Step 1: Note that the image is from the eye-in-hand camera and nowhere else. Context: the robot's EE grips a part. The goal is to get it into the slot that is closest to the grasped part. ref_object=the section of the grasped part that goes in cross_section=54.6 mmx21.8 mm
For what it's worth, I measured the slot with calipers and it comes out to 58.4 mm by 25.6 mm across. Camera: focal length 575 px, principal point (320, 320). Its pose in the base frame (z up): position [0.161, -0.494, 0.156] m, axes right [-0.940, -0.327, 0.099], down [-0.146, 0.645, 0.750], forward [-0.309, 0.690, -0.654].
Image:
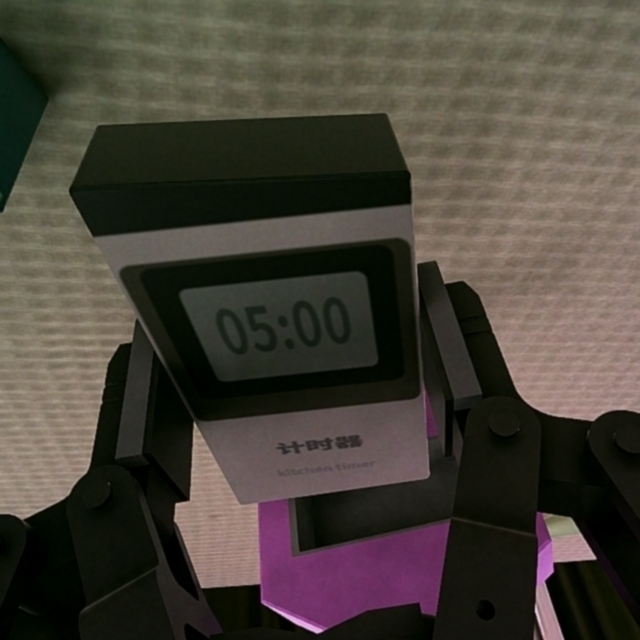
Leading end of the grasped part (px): (330, 459)
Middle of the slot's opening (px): (384, 490)
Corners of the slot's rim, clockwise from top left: (292, 474), (466, 431), (490, 509), (299, 552)
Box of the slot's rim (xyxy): [292, 431, 490, 552]
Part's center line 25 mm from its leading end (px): (319, 408)
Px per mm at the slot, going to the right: 3.2
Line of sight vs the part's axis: 32°
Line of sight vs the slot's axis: 25°
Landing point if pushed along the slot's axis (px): (348, 484)
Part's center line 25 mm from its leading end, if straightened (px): (302, 418)
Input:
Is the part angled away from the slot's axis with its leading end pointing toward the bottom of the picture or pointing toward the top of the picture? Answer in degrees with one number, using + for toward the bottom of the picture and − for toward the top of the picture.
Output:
6
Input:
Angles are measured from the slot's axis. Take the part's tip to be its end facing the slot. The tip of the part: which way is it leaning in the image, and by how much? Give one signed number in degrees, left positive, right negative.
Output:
11°
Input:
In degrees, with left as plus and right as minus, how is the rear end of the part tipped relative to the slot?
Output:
-11°
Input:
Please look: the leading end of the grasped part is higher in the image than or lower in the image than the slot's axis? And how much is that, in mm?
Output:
3.5 mm higher
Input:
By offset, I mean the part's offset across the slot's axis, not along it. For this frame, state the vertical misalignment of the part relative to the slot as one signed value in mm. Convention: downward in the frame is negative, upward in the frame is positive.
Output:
+3.5 mm
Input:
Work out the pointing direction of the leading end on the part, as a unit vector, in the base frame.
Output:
[-0.44, 0.89, 0.08]
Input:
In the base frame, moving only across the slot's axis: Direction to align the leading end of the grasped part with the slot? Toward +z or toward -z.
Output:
+z
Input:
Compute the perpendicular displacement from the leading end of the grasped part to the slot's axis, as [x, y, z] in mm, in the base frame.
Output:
[-8.7, -6.7, 4.6]
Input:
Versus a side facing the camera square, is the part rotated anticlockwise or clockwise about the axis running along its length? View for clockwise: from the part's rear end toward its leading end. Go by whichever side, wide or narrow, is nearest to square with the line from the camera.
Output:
Clockwise
